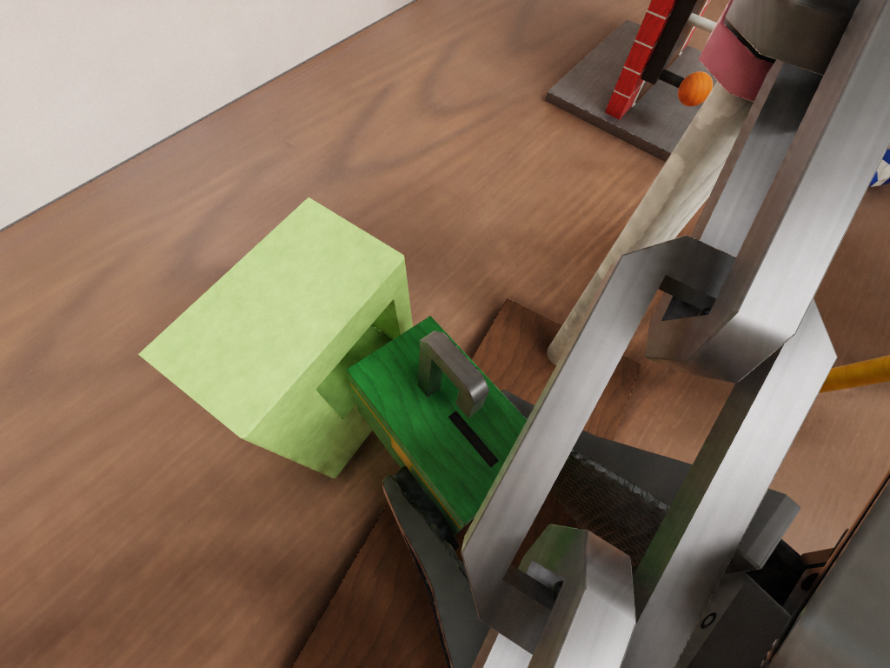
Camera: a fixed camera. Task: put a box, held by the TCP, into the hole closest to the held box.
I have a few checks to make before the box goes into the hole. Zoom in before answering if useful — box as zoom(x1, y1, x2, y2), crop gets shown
zoom(290, 210, 590, 510)
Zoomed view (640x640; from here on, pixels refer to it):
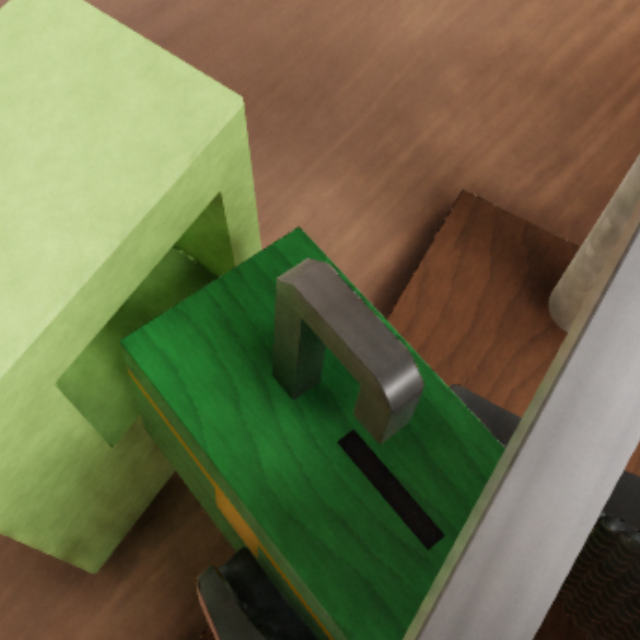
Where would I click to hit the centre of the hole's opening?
[162, 329]
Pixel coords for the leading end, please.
[217, 332]
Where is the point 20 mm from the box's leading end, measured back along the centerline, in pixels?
[293, 425]
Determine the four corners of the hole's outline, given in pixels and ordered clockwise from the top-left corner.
[220, 190], [239, 290], [112, 448], [53, 384]
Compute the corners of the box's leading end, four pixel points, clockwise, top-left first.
[118, 339], [299, 224], [291, 327], [144, 428]
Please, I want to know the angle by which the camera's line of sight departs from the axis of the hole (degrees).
71
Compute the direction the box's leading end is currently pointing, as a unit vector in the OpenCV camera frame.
[-0.63, -0.69, 0.36]
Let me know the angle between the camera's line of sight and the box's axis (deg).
67
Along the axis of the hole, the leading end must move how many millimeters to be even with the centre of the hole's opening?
7.2 mm
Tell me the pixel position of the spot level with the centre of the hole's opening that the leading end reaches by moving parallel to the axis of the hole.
[182, 308]
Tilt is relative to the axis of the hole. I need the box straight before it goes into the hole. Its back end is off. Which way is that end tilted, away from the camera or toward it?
Toward the camera.
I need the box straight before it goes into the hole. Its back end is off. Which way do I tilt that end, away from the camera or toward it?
Away from the camera.
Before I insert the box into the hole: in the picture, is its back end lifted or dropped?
Dropped
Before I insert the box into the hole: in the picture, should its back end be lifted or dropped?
Lifted
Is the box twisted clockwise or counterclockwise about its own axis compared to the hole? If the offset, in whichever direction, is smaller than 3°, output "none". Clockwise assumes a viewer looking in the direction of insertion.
Clockwise
